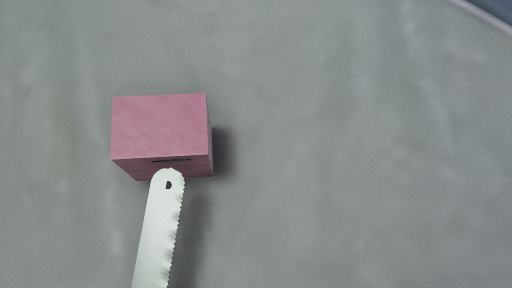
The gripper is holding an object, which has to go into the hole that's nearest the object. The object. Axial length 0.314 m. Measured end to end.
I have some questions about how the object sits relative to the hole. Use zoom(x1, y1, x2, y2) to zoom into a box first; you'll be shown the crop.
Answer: zoom(80, 148, 220, 288)
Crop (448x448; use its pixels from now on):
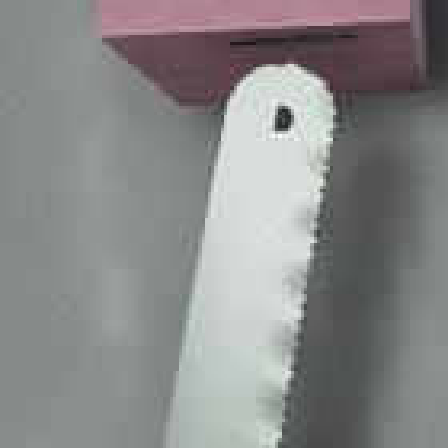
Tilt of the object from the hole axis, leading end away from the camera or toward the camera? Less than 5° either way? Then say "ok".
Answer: Toward
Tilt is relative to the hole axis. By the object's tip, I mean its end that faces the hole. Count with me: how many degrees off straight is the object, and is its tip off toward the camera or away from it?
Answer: 8 degrees, toward the camera.
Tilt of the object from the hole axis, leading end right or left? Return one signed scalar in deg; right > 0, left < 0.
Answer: 10
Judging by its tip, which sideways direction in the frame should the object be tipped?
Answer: Left
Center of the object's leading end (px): (291, 63)
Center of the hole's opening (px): (291, 39)
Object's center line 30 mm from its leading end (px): (240, 351)
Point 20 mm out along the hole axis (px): (292, 226)
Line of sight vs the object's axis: 84°
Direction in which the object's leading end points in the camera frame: [0.13, -0.97, 0.20]
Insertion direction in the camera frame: [-0.07, -0.95, 0.30]
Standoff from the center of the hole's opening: 2.7 mm
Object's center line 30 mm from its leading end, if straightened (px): (293, 354)
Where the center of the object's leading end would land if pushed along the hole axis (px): (291, 39)
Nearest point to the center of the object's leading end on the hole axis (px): (291, 63)
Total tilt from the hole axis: 13°
